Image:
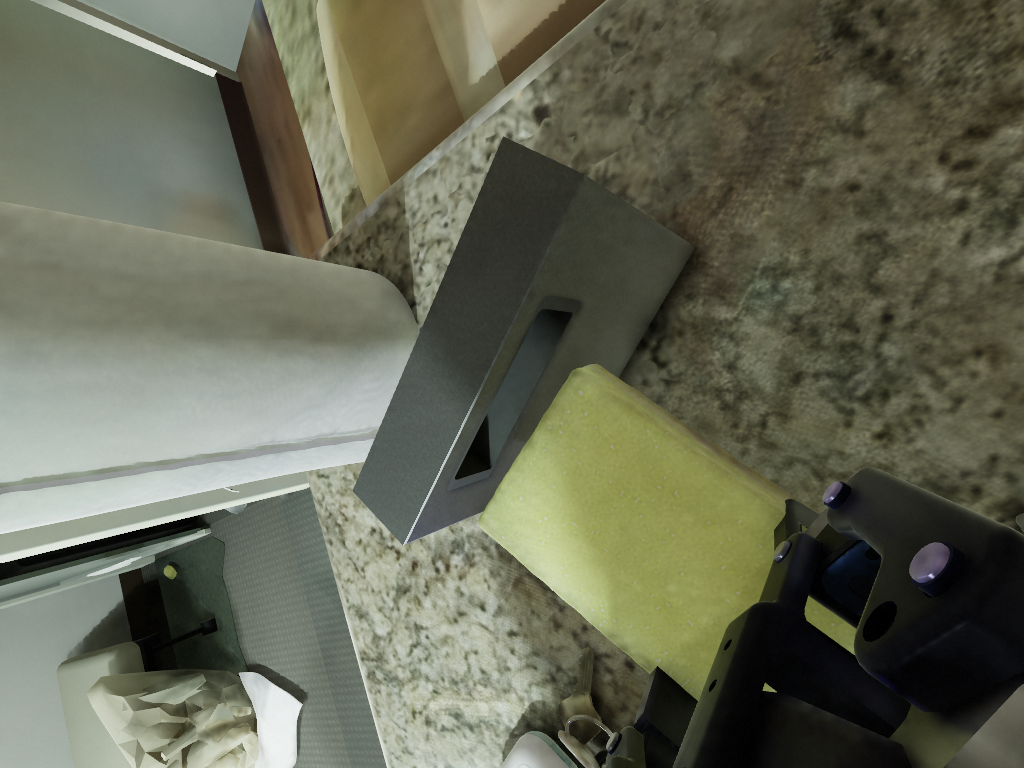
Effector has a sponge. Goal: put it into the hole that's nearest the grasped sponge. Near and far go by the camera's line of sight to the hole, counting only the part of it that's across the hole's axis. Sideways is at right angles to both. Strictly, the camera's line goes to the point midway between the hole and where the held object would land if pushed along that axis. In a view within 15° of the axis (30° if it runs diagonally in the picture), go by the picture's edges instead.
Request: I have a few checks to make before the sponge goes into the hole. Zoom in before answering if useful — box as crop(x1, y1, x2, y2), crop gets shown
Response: crop(370, 140, 870, 640)
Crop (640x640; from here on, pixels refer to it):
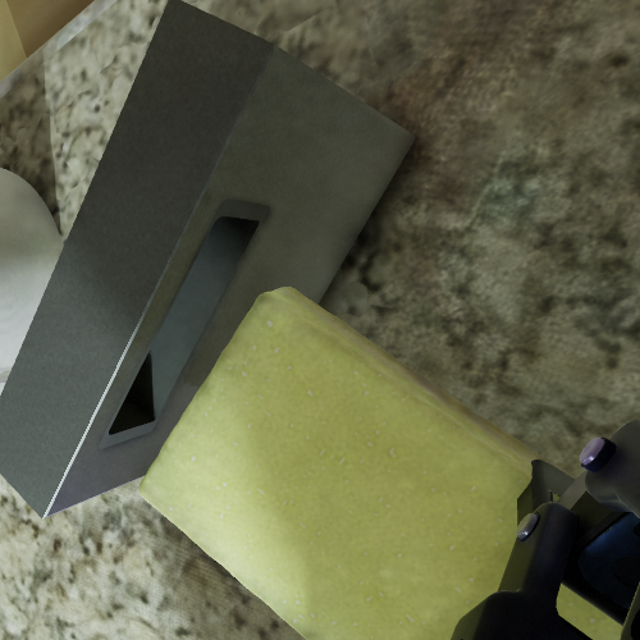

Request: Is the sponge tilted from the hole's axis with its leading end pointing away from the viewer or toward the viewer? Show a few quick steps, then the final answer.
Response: If it were straight, the sponge would be seen about 69° from end-on
It's seen about 78° from end-on
Its back end leans 78 - 69 = 9° away from the viewer, so its leading end points toward the viewer
Final answer: toward

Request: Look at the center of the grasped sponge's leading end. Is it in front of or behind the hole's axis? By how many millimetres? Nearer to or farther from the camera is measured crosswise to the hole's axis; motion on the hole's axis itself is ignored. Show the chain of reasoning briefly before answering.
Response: Leading end at (206, 388), hole at (182, 329)
Gap along the axis ≈ 14.9 mm
Pushed straight in, it lands at (168, 357)
Its miss has a component of 6.2 px away from the viewer
Scale that way ≈ 1.5 px/mm
Offset = 6.2 / 1.5 = 4.1 mm
Final answer: behind, 4.1 mm
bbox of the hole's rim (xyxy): [106, 215, 260, 436]
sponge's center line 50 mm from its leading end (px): (360, 507)
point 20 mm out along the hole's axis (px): (236, 371)
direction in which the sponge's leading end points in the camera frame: [-0.77, -0.57, 0.30]
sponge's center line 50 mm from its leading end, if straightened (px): (358, 509)
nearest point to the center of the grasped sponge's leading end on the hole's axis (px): (221, 360)
